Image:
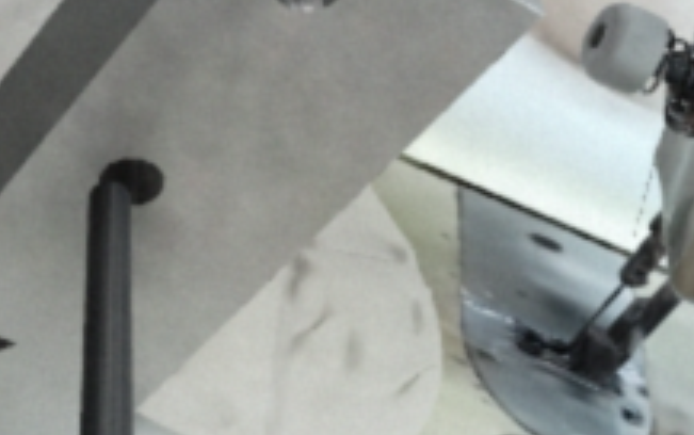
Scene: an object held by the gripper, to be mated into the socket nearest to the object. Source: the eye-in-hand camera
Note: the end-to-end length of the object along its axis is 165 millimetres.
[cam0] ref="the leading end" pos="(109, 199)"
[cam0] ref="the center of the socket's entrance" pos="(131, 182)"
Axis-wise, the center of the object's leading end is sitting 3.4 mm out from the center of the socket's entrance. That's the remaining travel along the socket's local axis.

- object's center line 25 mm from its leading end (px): (108, 292)
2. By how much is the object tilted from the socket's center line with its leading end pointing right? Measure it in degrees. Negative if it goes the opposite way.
0
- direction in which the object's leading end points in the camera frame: [-0.04, -0.49, 0.87]
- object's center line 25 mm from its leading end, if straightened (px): (107, 316)
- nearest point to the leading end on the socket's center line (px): (131, 196)
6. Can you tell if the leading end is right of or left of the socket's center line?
left
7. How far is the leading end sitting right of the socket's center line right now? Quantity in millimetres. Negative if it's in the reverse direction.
-3.7
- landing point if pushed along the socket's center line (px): (109, 184)
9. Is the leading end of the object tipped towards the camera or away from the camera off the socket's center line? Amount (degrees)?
11 degrees away
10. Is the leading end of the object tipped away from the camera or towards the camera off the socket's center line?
away
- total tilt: 11 degrees
